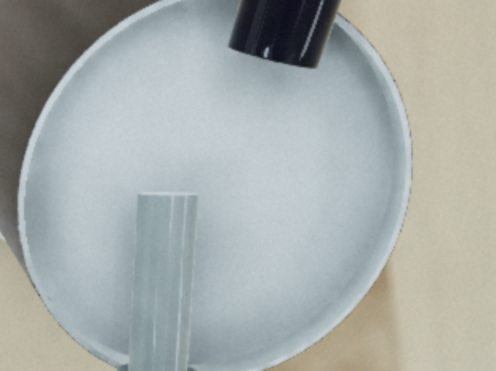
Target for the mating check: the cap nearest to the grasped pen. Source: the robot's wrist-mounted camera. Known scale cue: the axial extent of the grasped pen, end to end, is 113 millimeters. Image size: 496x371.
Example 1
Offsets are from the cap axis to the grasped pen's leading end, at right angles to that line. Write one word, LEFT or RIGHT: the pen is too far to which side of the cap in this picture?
LEFT

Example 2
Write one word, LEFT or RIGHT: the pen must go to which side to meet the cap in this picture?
RIGHT

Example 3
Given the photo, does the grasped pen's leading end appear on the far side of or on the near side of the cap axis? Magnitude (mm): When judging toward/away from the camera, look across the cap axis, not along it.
Can't tell exactly from this view: somewhere between 9.0 mm to the near side and 7.0 mm to the far side. I'd look again from closer, or from another side.

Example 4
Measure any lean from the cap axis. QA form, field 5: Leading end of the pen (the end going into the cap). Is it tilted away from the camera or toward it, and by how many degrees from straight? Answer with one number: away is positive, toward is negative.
7°

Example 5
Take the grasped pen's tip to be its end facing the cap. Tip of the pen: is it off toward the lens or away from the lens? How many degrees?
Away from the lens, 7°

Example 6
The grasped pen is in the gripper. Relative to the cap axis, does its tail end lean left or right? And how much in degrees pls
Right, 14°

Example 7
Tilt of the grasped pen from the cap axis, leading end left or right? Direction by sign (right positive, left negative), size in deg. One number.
-14

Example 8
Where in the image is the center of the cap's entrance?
(271, 58)

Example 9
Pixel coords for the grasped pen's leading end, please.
(167, 193)

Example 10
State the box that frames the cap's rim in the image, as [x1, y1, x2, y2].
[234, 49, 308, 67]

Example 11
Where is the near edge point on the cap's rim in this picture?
(272, 60)

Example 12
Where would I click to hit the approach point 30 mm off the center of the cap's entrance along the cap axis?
(205, 264)

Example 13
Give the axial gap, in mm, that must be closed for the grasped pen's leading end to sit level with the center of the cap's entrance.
20.8 mm

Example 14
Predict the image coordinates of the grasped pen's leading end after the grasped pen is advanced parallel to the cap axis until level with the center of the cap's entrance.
(211, 45)

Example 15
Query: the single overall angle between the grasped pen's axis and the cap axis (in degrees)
15°
